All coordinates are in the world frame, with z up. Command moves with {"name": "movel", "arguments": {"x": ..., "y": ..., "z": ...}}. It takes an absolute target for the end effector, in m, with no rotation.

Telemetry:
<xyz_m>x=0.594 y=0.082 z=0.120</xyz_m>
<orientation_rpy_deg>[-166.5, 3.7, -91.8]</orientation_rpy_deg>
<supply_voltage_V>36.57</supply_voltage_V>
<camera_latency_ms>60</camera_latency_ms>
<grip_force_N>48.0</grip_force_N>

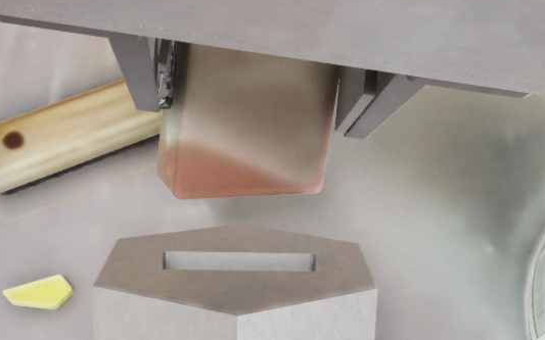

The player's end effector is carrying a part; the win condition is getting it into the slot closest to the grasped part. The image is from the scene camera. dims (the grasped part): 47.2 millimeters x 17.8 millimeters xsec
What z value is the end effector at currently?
0.120 m
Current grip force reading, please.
48.0 N
